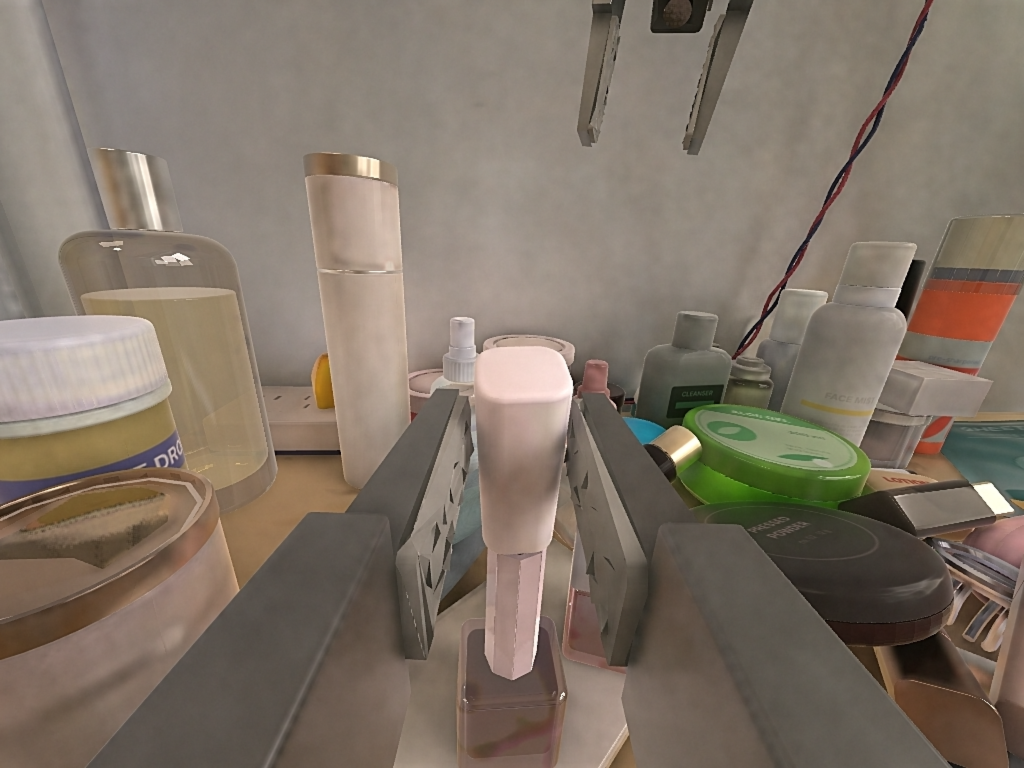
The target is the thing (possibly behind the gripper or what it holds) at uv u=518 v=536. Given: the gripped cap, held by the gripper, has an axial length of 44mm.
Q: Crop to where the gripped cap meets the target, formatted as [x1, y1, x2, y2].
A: [420, 300, 720, 600]
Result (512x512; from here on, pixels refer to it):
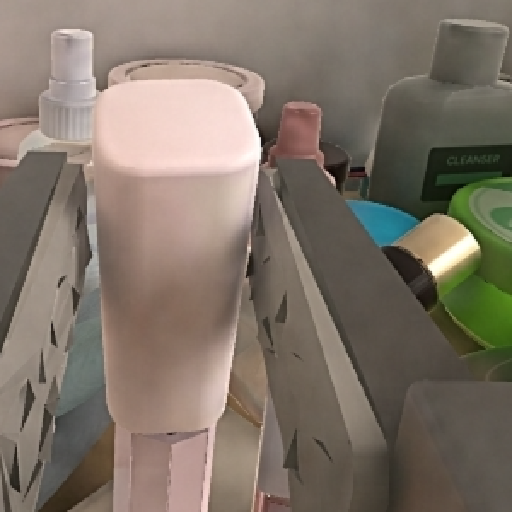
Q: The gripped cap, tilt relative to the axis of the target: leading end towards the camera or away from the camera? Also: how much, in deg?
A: away, 16.2°
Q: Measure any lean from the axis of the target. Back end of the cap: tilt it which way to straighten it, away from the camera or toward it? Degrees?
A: Away from the camera, 16.2°
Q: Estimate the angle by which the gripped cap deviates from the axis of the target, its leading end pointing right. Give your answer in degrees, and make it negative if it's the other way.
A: 0.6
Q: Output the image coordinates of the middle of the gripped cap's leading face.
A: x=164, y=378
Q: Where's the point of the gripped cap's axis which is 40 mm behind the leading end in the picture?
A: x=173, y=145
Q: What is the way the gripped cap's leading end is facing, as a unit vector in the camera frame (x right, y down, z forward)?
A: [-0.01, 0.81, 0.59]
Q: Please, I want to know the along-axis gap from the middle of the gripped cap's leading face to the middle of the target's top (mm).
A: 4.1 mm
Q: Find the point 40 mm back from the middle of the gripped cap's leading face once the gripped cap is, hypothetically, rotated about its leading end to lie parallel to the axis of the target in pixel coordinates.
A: x=180, y=100
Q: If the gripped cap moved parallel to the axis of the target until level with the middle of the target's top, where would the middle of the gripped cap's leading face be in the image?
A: x=163, y=402
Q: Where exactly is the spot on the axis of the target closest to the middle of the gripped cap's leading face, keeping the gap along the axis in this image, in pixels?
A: x=168, y=380
